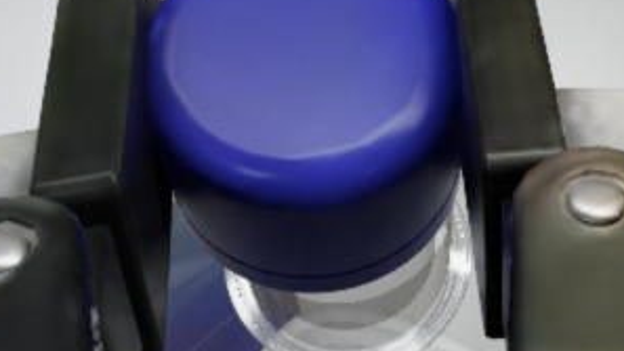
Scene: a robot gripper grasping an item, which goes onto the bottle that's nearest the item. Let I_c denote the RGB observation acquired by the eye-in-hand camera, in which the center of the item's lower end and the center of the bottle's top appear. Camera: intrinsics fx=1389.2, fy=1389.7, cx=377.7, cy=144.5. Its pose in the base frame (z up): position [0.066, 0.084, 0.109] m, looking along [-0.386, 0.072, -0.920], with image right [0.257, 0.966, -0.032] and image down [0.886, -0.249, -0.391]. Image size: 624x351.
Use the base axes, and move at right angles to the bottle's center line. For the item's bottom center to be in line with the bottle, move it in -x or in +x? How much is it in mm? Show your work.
Move right ≈ 1.7 mm, along [0.08, 1.00, 0.00]
Move away from the camera ≈ -0.3 mm, along [-1.00, 0.08, 0.00]
x: 1.7 × 0.08 + -0.3 × -1.0 = 0.4 mm
Answer: 0.4 mm +x
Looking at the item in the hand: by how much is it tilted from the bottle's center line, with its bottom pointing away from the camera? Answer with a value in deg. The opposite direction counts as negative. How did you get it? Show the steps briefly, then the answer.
Bottom at [316, 161]
20 mm back along its center line: [301, 56]
If it were straight, that would be at [300, 76]
The difference has a component of 20.3 px away from the camera
At about 9.88 px/mm, that's 20.3 / 9.88 = 2.1 mm
Its upper end leans asin(2.1 / 20) = 6° that way, so its bottom points towards the camera
Answer: -6
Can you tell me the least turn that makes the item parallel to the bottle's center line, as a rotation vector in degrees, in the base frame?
[2, 6, 0]
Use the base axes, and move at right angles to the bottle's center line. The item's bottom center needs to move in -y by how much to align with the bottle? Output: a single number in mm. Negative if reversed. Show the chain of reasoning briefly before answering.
Move right ≈ 1.7 mm, along [0.08, 1.00, 0.00]
Move away from the camera ≈ -0.3 mm, along [-1.00, 0.08, 0.00]
y: 1.7 × 1.0 + -0.3 × 0.08 = 1.7 mm
Answer: -1.7
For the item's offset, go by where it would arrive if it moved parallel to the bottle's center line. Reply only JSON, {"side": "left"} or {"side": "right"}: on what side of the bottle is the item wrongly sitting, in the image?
{"side": "left"}
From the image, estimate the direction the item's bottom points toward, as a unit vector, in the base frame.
[0.10, -0.03, -0.99]
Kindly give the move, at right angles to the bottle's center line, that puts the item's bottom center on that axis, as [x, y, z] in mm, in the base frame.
[0.5, 1.7, 0.0]
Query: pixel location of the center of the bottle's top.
[338, 191]
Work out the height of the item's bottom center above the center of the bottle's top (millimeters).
8.9
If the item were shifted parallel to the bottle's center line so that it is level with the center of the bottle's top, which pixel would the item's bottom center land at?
[322, 191]
